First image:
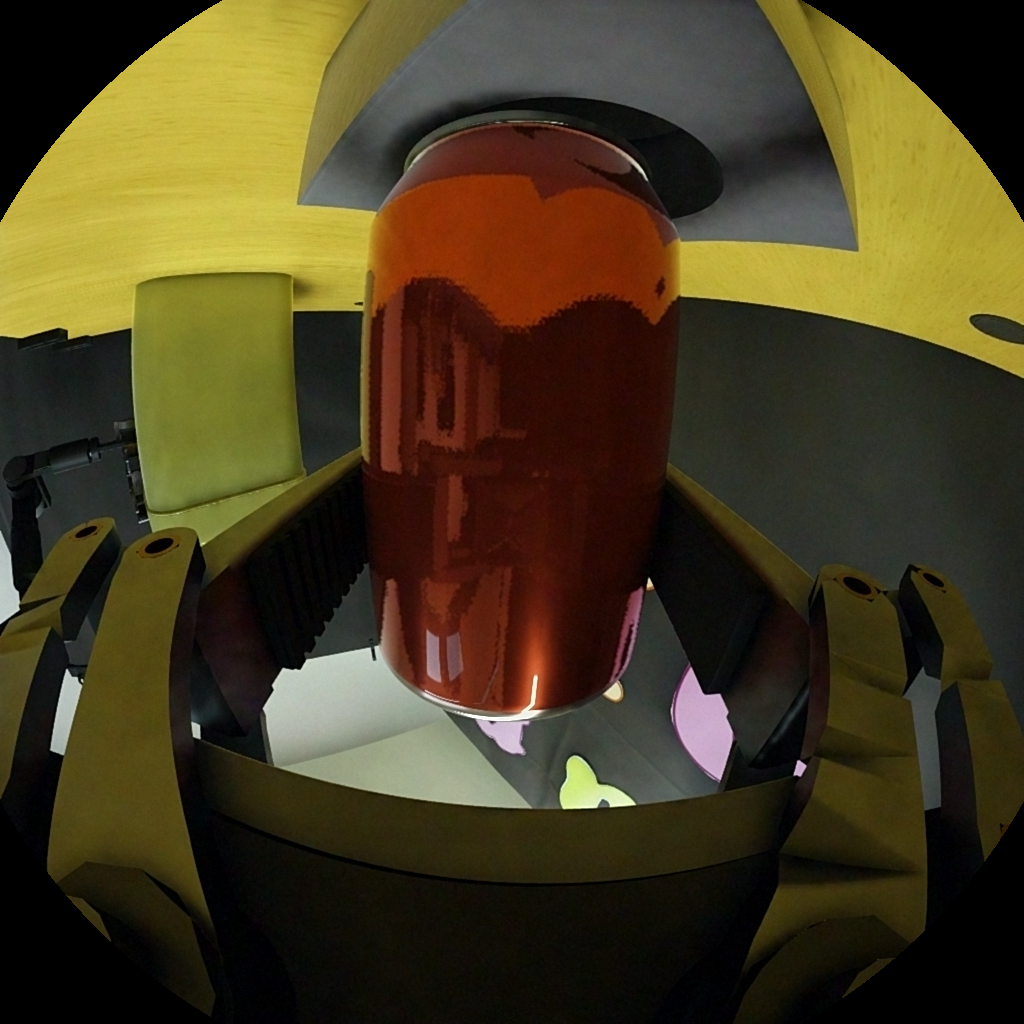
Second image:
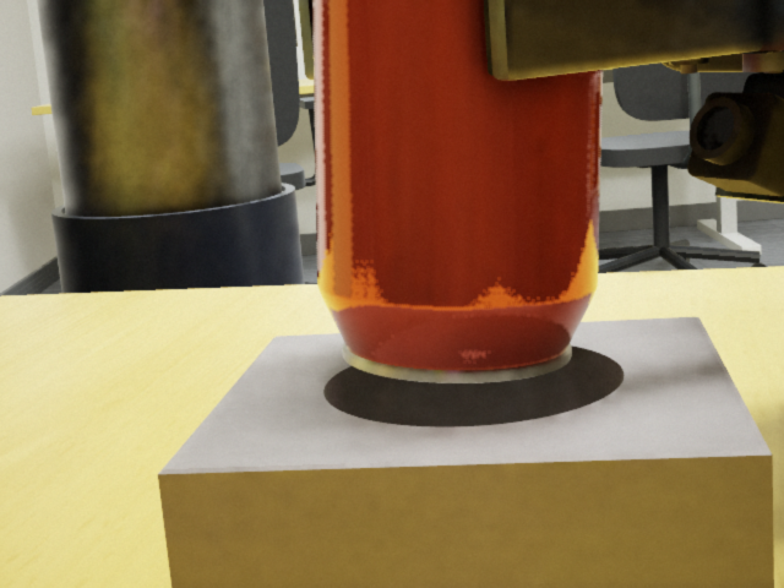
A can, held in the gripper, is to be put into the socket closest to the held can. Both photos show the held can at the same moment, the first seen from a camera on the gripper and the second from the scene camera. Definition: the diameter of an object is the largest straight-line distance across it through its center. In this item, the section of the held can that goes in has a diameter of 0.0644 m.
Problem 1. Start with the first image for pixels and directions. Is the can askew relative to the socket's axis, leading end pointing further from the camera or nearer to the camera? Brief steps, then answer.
Leading end at [528, 178]
50 mm back along its center line: [517, 392]
If it were straight, that would be at [513, 391]
The difference has a component of 1.7 px nearer to the camera
At about 0.48 px/mm, that's 1.7 / 0.48 = 3.5 mm
Its back end leans asin(3.5 / 50) = 4° that way, so its leading end points further from the camera
So: further
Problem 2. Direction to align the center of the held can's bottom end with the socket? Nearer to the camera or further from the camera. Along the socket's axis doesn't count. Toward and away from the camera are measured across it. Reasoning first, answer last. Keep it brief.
The first image: leading end at [528, 178], socket at [574, 177]
The second image: leading end at [456, 354], socket at [472, 378]
Let g be the gap along the axis, d the offset away from the first image's camera, and s the offset to the right in the first image
s ≈ -10.2 mm
In the first image it looks 0.8 mm out along the axis: 0.9 g + 0.43 d + 0.02 s = 0.8
In the second image it looks -3.4 mm across the axis (right is positive): -0.78 d + 0.63 s = -3.4
Solving: g = 3.0 mm, d = -3.9 mm
So: further
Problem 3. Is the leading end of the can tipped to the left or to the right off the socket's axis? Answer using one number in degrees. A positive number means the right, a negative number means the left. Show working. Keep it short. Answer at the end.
Leading end at [528, 178]
50 mm back along its center line: [517, 392]
If it were straight, that would be at [513, 391]
The difference has a component of 4.9 px to the right
At about 4.66 px/mm, that's 4.9 / 4.66 = 1.1 mm
Its back end leans asin(1.1 / 50) = 1° that way, so its leading end points to the left
So: -1
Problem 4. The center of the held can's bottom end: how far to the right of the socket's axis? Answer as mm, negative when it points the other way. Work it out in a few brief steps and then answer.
Leading end at [528, 178], socket at [574, 177]
Gap along the axis ≈ 3.0 mm
Pushed straight in, it lands at [528, 167]
Its miss has a component of 45.7 px to the left
Scale that way ≈ 4.49 px/mm
Offset = 45.7 / 4.49 = 10.2 mm
So: -10.2
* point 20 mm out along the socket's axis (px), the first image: [569, 253]
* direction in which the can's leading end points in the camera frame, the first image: [0.05, -0.95, -0.31]
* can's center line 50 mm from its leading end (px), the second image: [456, 140]
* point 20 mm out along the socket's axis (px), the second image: [466, 292]
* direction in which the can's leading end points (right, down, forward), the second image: [0.01, 0.98, 0.18]
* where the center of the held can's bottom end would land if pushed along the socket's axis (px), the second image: [457, 367]
